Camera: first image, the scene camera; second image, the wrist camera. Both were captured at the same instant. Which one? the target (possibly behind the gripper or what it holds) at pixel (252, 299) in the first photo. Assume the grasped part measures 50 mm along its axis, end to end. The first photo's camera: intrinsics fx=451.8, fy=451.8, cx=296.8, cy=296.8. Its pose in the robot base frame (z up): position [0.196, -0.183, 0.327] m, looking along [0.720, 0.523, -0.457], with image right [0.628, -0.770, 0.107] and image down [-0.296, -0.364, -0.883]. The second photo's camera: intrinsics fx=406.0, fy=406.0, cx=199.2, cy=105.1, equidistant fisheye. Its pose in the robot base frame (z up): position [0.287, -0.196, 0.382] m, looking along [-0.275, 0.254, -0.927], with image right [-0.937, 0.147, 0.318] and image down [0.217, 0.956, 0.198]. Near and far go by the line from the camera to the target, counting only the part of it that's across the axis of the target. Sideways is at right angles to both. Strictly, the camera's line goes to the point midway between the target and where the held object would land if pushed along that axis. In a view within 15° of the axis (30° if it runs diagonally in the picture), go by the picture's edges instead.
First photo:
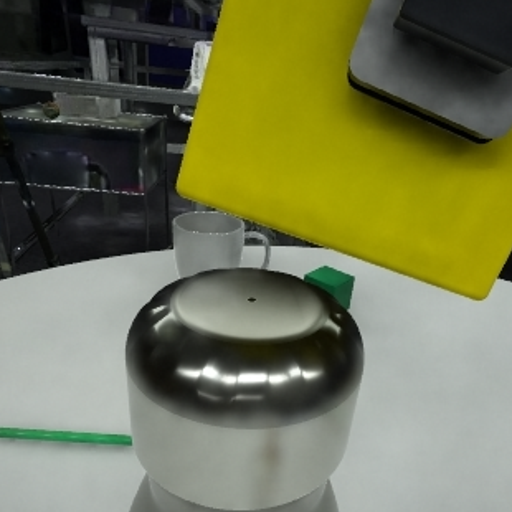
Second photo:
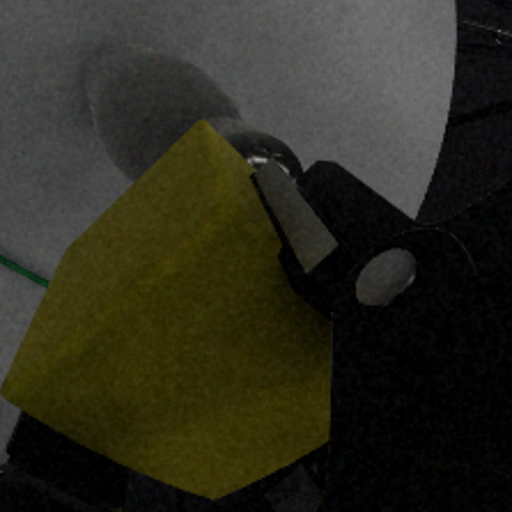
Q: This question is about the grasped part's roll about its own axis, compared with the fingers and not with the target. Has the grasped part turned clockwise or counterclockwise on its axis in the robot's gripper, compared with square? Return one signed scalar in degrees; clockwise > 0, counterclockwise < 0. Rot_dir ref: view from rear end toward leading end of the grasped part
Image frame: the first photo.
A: -2
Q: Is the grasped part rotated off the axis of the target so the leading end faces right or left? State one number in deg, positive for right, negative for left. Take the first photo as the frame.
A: -13
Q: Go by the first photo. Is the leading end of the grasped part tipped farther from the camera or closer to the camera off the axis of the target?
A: closer
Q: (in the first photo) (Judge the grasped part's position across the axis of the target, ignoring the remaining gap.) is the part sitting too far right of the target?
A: yes
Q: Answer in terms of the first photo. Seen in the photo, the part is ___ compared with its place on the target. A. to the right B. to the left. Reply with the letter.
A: A
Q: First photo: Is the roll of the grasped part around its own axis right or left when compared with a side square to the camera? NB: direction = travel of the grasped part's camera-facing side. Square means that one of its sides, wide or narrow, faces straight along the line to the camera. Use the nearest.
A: right
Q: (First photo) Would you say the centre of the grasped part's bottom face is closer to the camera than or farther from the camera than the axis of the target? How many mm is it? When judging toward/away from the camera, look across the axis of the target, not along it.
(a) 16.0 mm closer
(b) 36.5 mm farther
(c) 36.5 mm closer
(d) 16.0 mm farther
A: d
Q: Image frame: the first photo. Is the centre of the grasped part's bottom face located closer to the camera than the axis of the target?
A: no
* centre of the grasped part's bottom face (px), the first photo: (327, 224)
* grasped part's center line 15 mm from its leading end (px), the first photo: (356, 149)
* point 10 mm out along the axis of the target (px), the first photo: (256, 246)
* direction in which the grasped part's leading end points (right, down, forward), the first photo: [-0.33, 0.89, 0.31]
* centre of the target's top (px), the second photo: (255, 212)
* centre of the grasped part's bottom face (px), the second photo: (200, 251)
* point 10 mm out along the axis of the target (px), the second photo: (271, 228)
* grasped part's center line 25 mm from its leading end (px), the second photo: (207, 312)
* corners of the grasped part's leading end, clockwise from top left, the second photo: (63, 250), (201, 115), (331, 243), (199, 351)
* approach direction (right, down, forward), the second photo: [-0.32, -0.20, 0.93]
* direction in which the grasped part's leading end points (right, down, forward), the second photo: [-0.06, -0.16, 0.99]
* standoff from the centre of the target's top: 10.1 mm
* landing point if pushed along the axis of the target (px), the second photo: (188, 233)
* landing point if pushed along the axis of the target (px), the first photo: (321, 271)
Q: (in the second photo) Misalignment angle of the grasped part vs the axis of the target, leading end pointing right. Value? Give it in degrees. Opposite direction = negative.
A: 11
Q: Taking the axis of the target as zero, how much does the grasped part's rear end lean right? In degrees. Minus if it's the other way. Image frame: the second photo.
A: -11
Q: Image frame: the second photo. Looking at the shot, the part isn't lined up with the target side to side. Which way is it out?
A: Left
